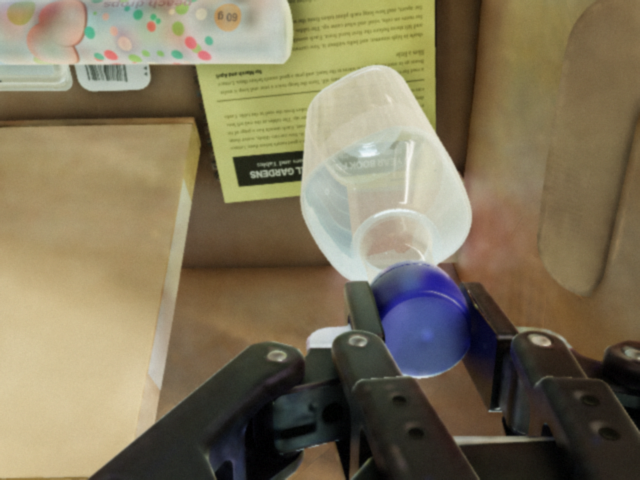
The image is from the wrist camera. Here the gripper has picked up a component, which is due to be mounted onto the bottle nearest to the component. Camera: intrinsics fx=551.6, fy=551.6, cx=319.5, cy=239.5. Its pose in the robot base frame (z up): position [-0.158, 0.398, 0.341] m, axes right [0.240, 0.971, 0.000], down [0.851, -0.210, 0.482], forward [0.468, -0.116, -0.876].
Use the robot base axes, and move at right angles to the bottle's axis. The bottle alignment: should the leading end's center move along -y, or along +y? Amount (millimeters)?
-y, 0.5 mm

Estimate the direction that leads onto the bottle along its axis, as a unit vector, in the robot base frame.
[0.00, 0.00, -1.00]

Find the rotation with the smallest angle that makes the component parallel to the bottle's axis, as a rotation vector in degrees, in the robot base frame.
[2, 7, 0]

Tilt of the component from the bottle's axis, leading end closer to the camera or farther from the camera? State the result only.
farther

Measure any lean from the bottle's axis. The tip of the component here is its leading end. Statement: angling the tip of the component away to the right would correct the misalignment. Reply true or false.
true

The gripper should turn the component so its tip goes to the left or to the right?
So the tip goes to the right.

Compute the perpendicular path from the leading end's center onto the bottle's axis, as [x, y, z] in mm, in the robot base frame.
[0.1, -0.5, 0.0]
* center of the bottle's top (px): (402, 277)
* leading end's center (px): (409, 300)
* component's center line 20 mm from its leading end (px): (421, 334)
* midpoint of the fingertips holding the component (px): (410, 308)
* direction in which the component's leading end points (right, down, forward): [-0.01, -0.37, 0.93]
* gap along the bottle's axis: 13.4 mm
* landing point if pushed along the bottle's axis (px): (404, 277)
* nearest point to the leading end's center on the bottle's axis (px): (408, 301)
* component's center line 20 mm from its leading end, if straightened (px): (419, 341)
